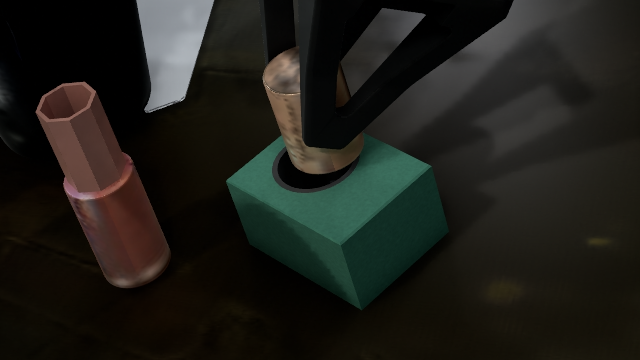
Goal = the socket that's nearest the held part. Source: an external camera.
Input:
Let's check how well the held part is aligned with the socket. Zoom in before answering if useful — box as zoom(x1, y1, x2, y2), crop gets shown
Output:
zoom(230, 70, 390, 230)
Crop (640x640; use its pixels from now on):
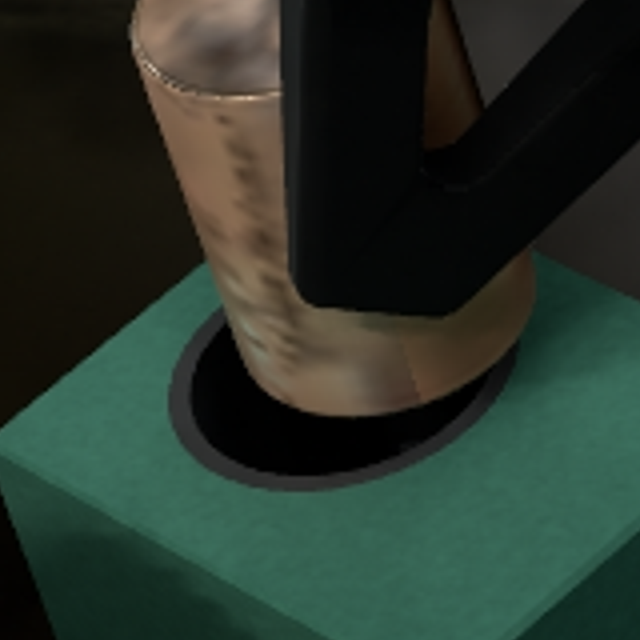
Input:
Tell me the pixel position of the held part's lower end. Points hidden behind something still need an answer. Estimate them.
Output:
(390, 316)
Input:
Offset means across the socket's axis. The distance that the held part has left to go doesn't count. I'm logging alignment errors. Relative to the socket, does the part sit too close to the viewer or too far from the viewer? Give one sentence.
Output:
It sits too far from the viewer.
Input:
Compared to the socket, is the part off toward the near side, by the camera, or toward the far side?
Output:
Toward the far side, 1.5 mm.
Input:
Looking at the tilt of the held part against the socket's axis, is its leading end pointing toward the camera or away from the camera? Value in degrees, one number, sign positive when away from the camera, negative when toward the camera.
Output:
0
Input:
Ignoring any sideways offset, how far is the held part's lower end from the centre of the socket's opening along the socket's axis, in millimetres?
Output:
2.4 mm
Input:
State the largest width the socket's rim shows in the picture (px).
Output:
316 px
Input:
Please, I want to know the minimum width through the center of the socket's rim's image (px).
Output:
201 px
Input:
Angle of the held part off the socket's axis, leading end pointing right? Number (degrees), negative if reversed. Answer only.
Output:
1
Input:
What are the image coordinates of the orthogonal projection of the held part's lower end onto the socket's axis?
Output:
(336, 345)
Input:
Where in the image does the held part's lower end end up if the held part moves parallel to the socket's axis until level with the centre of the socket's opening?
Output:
(396, 337)
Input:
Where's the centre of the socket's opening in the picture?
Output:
(343, 366)
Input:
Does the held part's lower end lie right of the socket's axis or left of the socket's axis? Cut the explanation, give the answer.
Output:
Right
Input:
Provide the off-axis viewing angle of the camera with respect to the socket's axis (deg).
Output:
50°
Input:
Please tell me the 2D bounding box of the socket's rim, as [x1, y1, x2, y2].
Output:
[190, 260, 497, 475]
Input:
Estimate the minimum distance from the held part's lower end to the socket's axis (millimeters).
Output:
5.3 mm
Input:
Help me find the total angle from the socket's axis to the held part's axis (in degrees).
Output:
1°
